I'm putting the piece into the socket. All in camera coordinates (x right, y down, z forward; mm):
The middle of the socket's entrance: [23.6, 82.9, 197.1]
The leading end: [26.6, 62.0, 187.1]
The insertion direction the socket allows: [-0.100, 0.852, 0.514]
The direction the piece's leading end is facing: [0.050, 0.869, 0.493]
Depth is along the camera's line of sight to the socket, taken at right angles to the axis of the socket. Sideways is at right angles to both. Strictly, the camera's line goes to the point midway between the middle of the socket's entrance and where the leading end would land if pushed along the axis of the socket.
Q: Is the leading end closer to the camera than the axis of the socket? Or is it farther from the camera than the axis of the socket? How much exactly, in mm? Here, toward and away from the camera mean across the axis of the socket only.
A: farther, 2.3 mm
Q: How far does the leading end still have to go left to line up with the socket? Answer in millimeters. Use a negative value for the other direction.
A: 0.0
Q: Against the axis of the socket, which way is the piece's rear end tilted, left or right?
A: left
